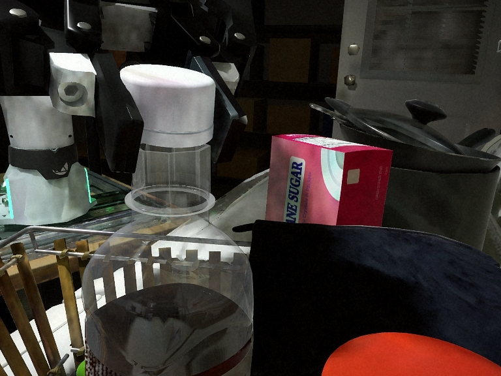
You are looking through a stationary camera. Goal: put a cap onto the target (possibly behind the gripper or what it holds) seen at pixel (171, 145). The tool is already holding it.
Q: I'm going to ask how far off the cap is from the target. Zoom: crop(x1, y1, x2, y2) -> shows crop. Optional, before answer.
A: crop(100, 40, 240, 180)
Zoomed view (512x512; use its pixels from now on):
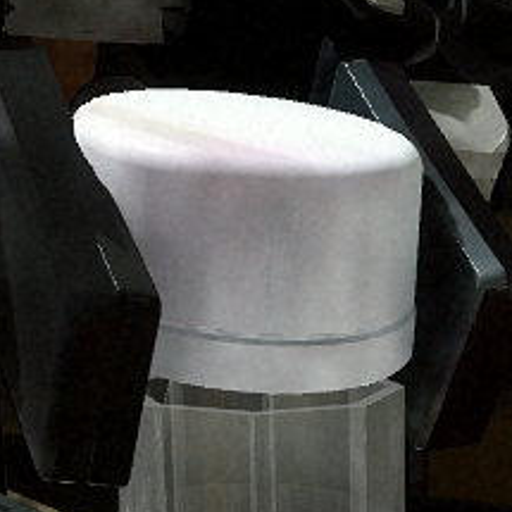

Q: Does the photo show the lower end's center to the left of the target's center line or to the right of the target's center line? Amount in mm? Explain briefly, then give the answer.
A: Lower end at [243, 333], target at [260, 385]
Gap along the axis ≈ 4.5 mm
Pushed straight on, it lands at [245, 379]
Its miss has a component of 15.2 px left
Scale that way ≈ 10.77 px/mm
Offset = 15.2 / 10.77 = 1.4 mm
=> 1.4 mm left

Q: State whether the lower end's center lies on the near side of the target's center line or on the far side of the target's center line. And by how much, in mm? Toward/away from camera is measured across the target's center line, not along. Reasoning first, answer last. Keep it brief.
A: Lower end at [243, 333], target at [260, 385]
Gap along the axis ≈ 4.5 mm
Pushed straight on, it lands at [245, 379]
Its miss has a component of 6.5 px to the far side
Scale that way ≈ 1.93 px/mm
Offset = 6.5 / 1.93 = 3.4 mm
=> 3.4 mm to the far side

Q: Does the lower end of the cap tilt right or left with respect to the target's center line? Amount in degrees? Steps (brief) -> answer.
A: Lower end at [243, 333]
10 mm back along its center line: [249, 229]
If it were straight, that would be at [240, 225]
The difference has a component of 8.7 px right
At about 11.06 px/mm, that's 8.7 / 11.06 = 0.8 mm
Its rear end leans asin(0.8 / 10) = 5° that way, so its lower end points left
=> 5 degrees left

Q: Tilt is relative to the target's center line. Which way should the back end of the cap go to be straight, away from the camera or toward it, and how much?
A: Away from the camera, 11 degrees.

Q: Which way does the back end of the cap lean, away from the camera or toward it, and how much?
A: Toward the camera, 11 degrees.
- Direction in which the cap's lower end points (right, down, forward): [-0.15, 0.89, 0.44]
